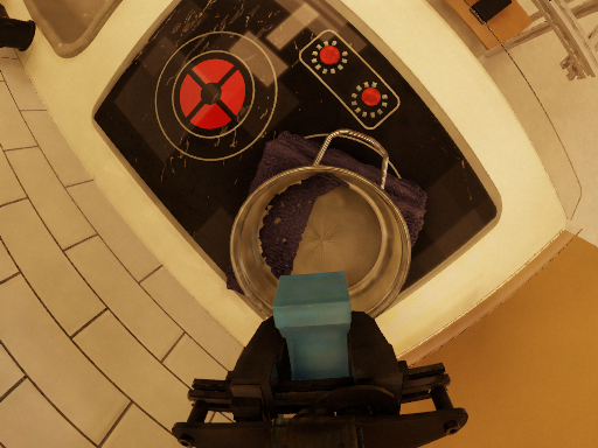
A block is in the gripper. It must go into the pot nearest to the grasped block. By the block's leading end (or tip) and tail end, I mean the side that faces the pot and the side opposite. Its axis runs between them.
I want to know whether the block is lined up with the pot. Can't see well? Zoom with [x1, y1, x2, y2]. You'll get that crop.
[180, 108, 520, 448]
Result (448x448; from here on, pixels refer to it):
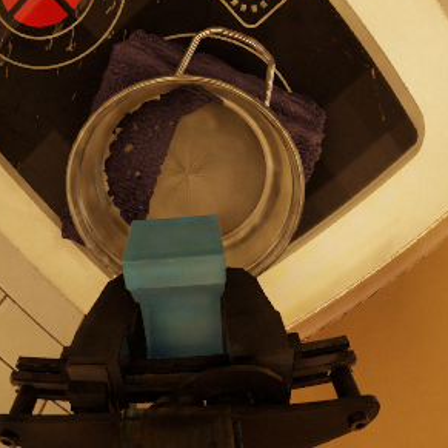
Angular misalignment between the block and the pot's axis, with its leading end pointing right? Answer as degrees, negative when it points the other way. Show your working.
Leading end at (181, 291)
20 mm back along its center line: (181, 325)
If it were straight, that would be at (176, 326)
The difference has a component of 4.6 px right
At about 3.04 px/mm, that's 4.6 / 3.04 = 1.5 mm
Its tail end leans asin(1.5 / 20) = 4° that way, so its leading end points left
So: -4
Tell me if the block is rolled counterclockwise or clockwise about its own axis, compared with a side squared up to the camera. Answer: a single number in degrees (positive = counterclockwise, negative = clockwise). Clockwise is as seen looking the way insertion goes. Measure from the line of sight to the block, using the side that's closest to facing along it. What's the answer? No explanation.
+4
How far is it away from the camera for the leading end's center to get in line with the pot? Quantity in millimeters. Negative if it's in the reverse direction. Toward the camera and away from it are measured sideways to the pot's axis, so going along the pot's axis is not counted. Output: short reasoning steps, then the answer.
Leading end at (181, 291), pot at (182, 199)
Gap along the axis ≈ 24.9 mm
Pushed straight in, it lands at (185, 257)
Its miss has a component of 56.4 px away from the camera
Scale that way ≈ 2.14 px/mm
Offset = 56.4 / 2.14 = 26.4 mm
So: -26.4
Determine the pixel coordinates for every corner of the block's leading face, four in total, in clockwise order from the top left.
(131, 219), (216, 213), (221, 347), (152, 351)
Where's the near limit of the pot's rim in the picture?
(198, 81)
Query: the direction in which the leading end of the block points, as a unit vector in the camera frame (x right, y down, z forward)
[0.05, -0.27, 0.96]
